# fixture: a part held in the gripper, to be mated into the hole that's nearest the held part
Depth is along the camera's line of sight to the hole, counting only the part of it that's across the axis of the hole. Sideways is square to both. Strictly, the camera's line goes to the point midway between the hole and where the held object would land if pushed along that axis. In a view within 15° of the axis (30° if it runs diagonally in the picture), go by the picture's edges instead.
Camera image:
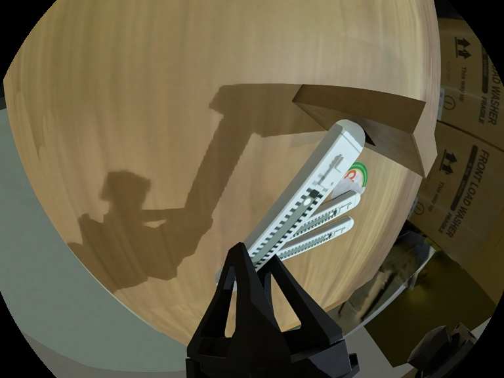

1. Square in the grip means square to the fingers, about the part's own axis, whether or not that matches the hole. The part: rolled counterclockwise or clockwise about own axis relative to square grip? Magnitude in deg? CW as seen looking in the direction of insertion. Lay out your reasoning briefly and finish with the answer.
Across its leading end, its midline runs from [350, 122] to [363, 128]
Square in the fingers, that would run from [351, 122] to [363, 128]
So it's rolled about 0°
So: 0 deg
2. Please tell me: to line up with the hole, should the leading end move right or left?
Right
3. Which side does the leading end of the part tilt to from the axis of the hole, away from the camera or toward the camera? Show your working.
If it were straight, the part would be seen about 72° from end-on
It's seen about 76° from end-on
Its tail end leans 76 - 72 = 4° away from the camera, so its leading end points toward the camera
So: Toward
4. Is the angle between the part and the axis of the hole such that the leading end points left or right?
Right
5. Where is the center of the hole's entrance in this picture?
[361, 133]
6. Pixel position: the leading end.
[357, 125]
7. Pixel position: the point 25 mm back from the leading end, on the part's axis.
[331, 160]
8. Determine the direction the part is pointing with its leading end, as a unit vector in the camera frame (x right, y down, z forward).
[0.54, -0.76, -0.36]
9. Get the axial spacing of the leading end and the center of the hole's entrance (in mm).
2.4
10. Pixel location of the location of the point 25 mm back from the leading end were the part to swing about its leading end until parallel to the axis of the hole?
[334, 162]
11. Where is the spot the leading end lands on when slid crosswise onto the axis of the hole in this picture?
[360, 137]
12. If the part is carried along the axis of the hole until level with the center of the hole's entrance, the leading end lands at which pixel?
[359, 121]
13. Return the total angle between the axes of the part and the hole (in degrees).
6
